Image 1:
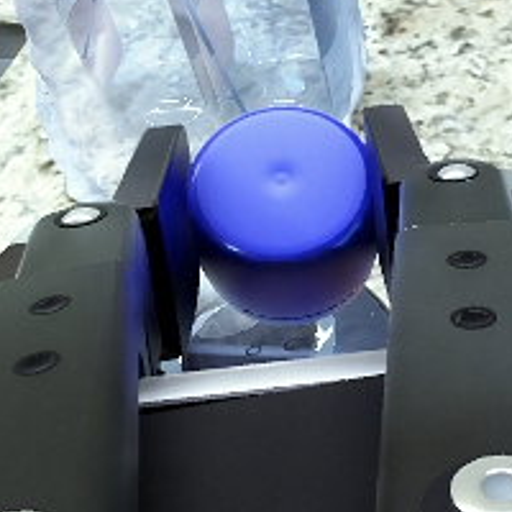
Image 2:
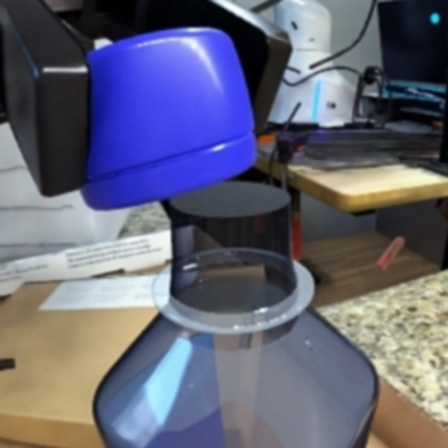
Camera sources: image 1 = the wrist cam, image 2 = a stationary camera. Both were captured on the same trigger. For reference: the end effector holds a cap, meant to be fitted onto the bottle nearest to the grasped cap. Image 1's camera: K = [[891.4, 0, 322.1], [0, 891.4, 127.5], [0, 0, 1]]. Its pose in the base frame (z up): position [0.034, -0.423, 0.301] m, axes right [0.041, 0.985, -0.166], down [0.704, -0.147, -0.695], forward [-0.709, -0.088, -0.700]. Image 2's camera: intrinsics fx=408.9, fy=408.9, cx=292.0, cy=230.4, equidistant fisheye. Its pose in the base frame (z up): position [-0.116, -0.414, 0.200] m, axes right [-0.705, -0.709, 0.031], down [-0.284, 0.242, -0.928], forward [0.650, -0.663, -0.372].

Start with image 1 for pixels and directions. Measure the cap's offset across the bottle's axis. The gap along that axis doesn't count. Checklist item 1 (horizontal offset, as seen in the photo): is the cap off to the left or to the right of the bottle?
Right
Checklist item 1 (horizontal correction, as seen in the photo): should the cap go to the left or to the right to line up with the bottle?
Left
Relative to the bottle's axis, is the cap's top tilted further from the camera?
no
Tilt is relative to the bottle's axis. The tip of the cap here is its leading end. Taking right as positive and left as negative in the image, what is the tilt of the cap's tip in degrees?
-3.9°
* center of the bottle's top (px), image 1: (223, 279)
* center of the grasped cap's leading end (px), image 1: (290, 246)
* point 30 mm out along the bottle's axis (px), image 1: (174, 163)
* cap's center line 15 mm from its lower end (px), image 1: (284, 201)
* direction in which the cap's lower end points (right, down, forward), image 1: [0.03, 0.57, 0.82]
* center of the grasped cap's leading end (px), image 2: (171, 181)
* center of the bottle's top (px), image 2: (230, 196)
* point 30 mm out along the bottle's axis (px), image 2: (230, 32)
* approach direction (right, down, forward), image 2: [-0.03, 0.93, 0.37]
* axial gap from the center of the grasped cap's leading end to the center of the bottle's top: 5.3 mm
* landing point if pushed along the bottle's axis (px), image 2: (173, 212)
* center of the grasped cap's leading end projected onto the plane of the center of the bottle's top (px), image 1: (296, 264)
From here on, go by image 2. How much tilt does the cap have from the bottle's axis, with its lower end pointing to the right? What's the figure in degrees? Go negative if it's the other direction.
11.7
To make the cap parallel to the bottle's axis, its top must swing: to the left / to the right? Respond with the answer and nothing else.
right
